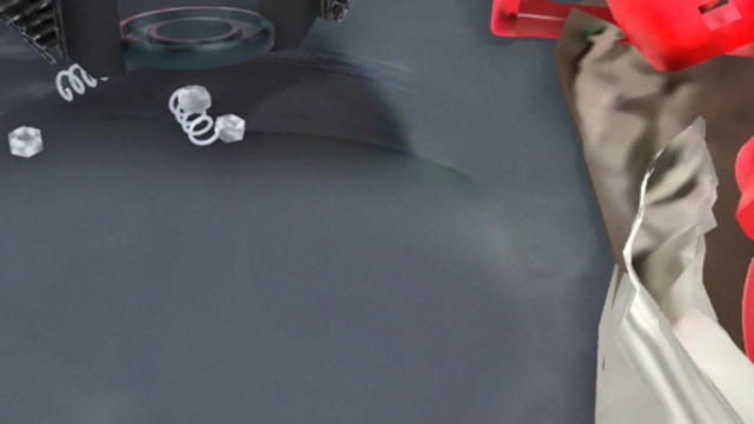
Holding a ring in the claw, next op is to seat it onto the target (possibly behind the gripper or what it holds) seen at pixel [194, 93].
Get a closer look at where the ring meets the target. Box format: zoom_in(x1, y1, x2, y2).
zoom_in(90, 0, 310, 220)
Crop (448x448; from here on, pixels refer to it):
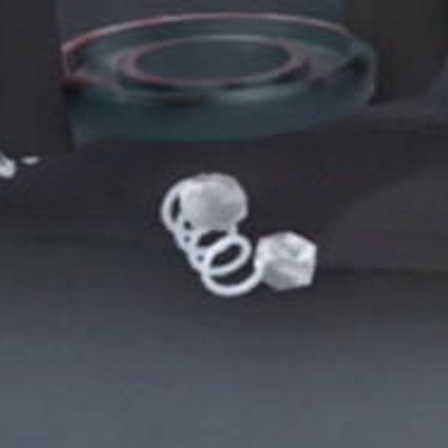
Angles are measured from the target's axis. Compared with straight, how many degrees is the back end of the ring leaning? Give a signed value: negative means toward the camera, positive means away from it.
+19°
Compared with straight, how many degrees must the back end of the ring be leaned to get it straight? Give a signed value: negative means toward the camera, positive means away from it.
-19°
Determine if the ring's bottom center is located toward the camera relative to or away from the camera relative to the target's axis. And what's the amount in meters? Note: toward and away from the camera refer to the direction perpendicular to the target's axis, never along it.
0.001 m away
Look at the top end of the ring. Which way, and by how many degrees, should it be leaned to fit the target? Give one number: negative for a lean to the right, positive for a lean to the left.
-5°
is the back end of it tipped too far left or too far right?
left
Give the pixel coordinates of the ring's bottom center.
(216, 92)
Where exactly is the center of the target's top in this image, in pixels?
(214, 190)
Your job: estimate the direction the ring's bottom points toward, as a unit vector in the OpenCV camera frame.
[-0.01, 0.89, 0.47]
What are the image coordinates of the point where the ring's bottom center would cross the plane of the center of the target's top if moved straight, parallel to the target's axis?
(217, 187)
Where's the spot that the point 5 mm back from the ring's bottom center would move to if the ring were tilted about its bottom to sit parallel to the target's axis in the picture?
(215, 63)
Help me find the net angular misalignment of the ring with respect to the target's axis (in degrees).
19
